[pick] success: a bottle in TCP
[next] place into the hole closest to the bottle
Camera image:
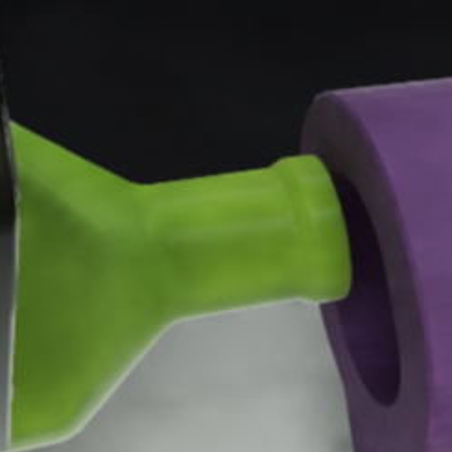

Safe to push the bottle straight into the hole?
No. Move the bottle 9.9 mm down in the image and 1.5 mm towards the camera. Then slide it straight in.
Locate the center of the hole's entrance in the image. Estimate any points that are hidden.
(359, 291)
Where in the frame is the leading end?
(329, 227)
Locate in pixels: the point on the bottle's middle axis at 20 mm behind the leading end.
(186, 250)
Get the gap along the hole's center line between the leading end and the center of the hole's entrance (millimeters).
1.9
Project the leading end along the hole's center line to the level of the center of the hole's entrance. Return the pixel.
(341, 225)
